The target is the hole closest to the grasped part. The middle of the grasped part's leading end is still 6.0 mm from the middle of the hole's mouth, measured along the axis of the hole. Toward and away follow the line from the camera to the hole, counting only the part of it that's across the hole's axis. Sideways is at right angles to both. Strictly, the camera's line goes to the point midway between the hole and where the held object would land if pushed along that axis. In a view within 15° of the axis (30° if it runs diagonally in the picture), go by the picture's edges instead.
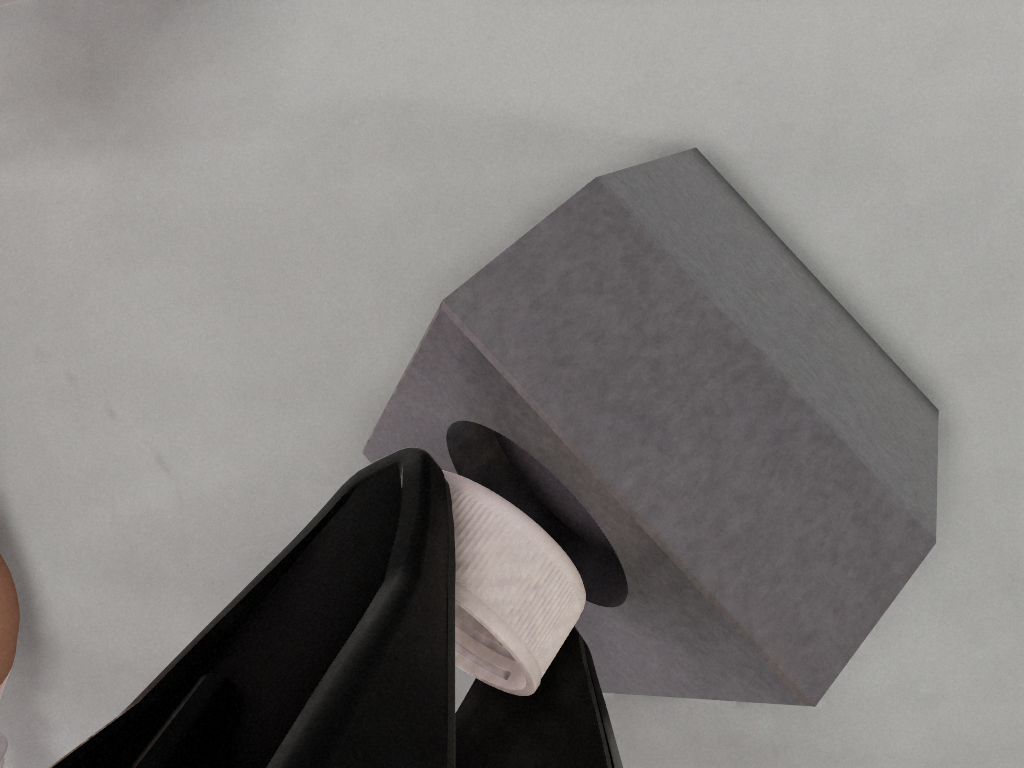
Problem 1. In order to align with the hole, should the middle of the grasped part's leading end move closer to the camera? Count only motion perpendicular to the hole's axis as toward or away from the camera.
No
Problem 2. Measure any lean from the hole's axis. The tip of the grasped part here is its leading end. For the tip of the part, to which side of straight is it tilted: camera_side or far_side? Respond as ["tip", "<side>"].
["tip", "far_side"]
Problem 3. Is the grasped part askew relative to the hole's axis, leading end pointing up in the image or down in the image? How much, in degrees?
Up, 9°
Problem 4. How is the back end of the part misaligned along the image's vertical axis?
Tilted down
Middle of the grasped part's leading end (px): (497, 537)
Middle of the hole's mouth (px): (532, 516)
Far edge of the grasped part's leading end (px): (475, 561)
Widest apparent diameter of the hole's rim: 248 px
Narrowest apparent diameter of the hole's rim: 78 px
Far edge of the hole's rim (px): (507, 539)
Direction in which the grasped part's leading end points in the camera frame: [0.56, -0.69, 0.46]
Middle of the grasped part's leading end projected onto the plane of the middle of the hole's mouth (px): (528, 508)
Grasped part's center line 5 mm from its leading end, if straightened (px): (471, 563)
